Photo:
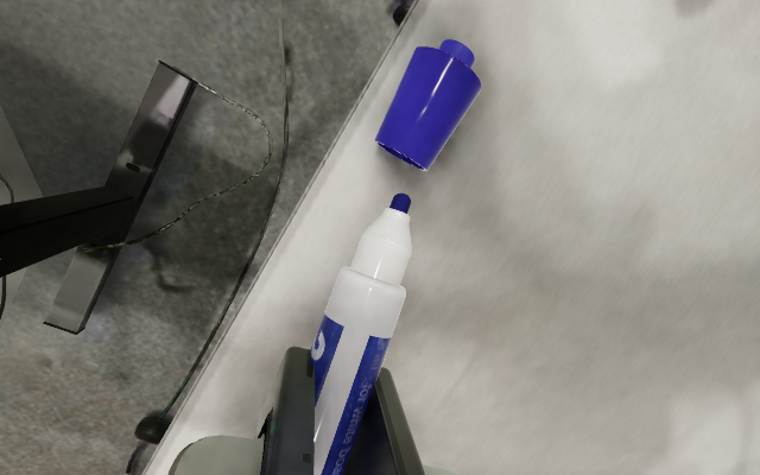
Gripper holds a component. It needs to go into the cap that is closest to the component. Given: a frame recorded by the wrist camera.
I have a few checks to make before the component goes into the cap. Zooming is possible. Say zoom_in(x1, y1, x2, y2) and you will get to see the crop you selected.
zoom_in(310, 110, 530, 330)
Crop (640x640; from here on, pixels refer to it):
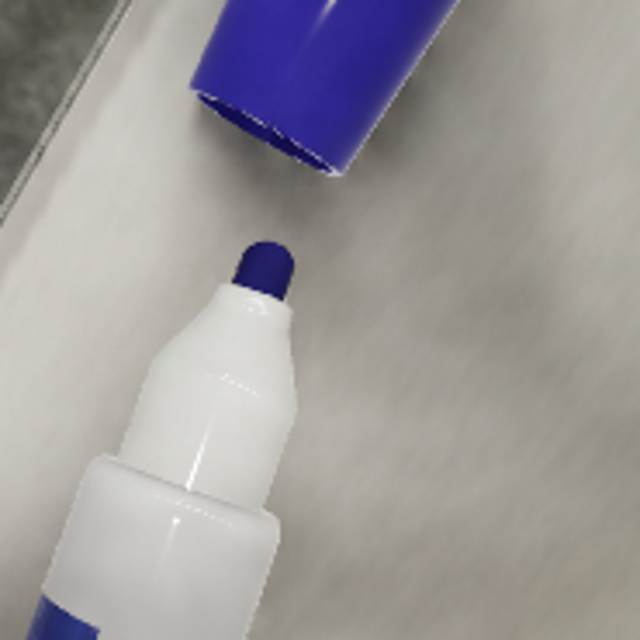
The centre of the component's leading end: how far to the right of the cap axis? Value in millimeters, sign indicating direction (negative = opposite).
5.5
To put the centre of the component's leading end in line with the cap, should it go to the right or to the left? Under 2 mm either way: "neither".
Left
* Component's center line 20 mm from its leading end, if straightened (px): (162, 443)
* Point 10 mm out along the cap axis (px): (208, 235)
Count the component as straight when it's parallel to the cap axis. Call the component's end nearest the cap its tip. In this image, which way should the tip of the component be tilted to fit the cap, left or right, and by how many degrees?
Right, 9 degrees
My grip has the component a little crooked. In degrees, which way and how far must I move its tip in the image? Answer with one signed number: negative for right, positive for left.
-9°
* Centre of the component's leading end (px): (275, 244)
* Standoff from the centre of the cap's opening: 7.8 mm
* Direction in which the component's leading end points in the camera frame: [0.34, -0.94, 0.07]
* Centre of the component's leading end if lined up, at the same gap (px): (220, 213)
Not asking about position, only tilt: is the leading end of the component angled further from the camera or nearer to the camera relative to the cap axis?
Further
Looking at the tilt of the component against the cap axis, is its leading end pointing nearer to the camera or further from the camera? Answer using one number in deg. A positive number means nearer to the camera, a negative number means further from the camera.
-13
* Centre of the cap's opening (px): (264, 133)
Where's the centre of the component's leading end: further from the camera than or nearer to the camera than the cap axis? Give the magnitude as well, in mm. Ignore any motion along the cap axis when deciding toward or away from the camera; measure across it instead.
Can't tell exactly from this view: somewhere between 9.0 mm nearer and 4.0 mm further. I'd look again from closer, or from another side.
